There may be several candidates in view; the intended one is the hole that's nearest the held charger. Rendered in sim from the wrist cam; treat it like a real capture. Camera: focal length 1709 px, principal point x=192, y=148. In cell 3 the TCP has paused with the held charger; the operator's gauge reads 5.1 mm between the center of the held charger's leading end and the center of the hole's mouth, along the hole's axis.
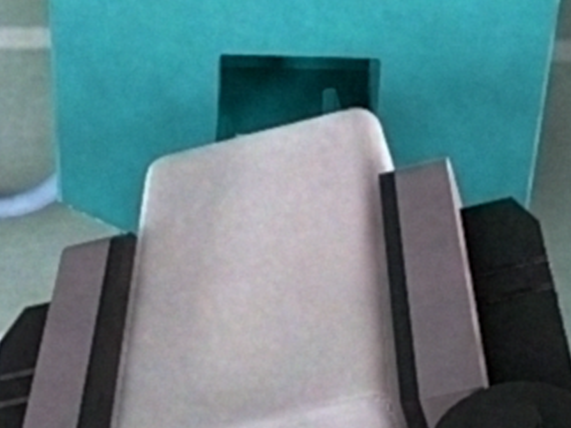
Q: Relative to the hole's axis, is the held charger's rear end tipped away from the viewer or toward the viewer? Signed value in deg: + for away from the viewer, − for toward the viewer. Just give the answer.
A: -3

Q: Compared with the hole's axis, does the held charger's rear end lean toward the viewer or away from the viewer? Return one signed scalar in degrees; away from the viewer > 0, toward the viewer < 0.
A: -3

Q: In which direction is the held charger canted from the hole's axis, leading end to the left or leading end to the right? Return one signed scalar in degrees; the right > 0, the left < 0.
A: 1

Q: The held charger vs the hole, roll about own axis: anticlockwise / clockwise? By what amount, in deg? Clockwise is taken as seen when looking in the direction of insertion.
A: 19 degrees anticlockwise

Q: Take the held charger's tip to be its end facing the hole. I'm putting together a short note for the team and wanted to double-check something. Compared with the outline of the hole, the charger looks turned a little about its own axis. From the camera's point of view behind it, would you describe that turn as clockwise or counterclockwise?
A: Counterclockwise

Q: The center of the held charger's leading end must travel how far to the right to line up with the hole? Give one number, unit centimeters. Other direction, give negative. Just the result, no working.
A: 0.18

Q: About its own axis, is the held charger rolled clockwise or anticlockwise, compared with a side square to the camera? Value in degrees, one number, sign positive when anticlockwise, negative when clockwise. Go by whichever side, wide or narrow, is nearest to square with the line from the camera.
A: 17

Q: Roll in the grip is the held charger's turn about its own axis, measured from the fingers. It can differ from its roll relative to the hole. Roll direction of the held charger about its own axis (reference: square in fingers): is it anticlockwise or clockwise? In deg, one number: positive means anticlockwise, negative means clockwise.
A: 1

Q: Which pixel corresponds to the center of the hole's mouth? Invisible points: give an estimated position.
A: x=297, y=96

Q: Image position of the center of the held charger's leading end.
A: x=282, y=123

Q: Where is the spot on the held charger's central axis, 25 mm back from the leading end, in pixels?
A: x=280, y=245

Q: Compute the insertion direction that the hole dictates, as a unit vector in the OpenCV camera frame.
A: [0.04, -0.57, 0.82]

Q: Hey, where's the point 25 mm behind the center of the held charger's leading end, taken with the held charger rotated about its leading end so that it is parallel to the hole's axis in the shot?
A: x=284, y=257

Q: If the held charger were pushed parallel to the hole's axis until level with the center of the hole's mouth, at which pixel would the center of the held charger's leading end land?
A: x=282, y=99

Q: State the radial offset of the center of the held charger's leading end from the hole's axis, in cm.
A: 0.19
